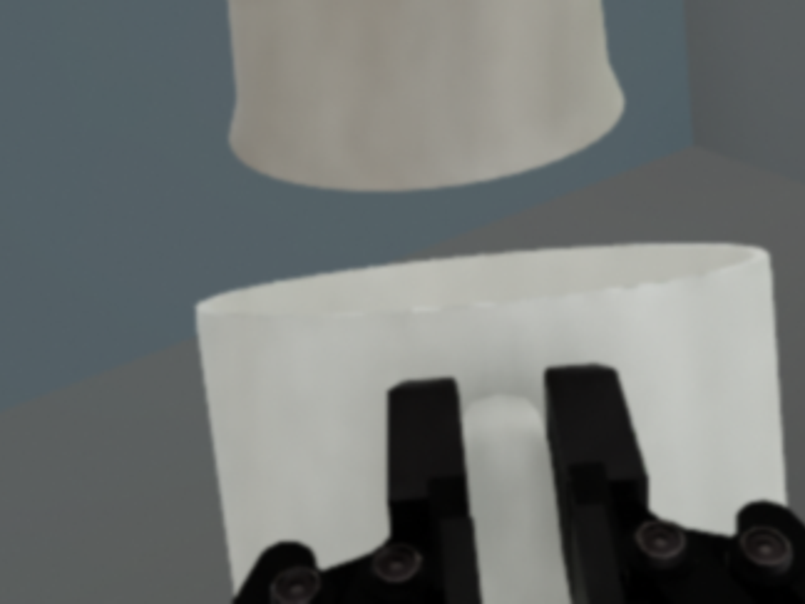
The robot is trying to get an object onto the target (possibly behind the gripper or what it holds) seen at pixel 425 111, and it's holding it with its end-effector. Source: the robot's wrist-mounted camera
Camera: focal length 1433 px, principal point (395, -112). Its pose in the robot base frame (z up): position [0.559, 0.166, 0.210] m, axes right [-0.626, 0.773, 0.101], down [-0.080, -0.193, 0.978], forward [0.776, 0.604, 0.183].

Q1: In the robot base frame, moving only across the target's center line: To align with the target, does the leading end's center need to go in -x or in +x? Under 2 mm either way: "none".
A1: +x

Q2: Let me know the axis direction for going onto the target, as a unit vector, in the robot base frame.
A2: [0.00, 0.00, -1.00]

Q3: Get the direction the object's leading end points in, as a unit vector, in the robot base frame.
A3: [0.28, 0.23, -0.93]

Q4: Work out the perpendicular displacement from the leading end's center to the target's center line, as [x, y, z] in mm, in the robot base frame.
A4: [3.6, -4.9, 0.0]

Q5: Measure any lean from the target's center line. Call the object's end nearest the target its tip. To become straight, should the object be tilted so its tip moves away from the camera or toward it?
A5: It should be tilted so its tip moves toward the camera.

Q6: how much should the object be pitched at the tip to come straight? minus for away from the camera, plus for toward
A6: +21°

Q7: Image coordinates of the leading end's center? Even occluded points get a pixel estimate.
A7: (480, 275)

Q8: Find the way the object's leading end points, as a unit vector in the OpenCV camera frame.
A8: [-0.09, -0.98, 0.18]

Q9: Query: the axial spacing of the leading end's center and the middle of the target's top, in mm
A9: 28.6 mm

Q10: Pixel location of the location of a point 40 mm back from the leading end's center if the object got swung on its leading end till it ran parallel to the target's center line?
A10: (501, 499)

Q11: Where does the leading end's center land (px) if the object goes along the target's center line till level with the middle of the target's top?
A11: (463, 107)
